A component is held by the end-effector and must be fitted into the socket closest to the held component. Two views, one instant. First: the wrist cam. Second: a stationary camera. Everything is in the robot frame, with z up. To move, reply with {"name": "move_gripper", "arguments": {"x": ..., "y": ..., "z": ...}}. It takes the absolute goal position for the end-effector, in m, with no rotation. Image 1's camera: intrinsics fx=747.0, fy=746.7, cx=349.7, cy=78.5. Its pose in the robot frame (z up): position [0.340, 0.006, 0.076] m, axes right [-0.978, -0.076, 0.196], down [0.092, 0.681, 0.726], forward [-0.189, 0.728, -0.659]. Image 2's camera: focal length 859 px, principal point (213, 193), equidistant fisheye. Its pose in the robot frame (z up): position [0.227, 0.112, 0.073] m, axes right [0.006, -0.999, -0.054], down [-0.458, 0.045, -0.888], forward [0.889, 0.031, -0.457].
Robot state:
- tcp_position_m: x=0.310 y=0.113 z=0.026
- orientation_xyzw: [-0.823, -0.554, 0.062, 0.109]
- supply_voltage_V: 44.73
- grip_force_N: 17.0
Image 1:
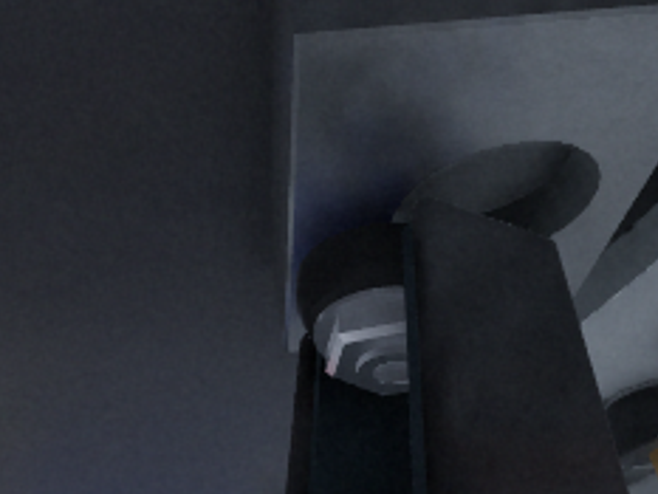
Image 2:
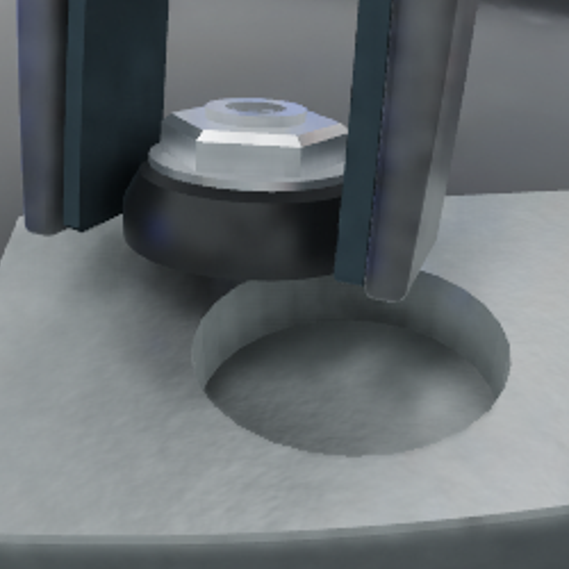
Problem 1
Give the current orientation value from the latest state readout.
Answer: [-0.823, -0.554, 0.062, 0.109]

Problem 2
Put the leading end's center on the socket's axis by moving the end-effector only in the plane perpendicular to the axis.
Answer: {"name": "move_gripper", "arguments": {"x": 0.294, "y": 0.103, "z": 0.026}}
